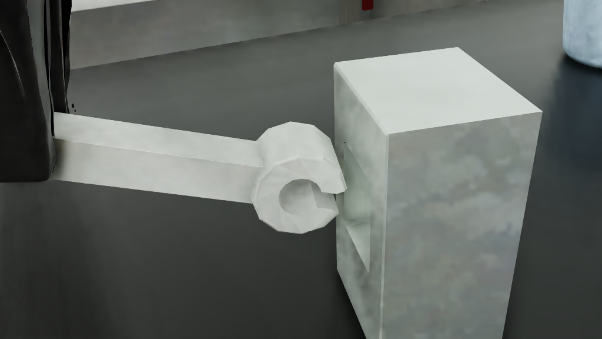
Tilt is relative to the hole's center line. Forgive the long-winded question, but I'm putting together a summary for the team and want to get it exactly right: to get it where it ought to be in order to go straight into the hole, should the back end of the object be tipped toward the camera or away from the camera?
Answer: Away
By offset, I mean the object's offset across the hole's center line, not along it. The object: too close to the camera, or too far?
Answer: Too close
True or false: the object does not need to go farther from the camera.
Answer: False
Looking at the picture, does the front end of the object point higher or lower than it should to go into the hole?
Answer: lower
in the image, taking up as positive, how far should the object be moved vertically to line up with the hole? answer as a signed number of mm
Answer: -7 mm
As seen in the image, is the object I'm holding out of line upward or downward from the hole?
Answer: upward
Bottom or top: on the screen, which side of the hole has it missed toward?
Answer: top
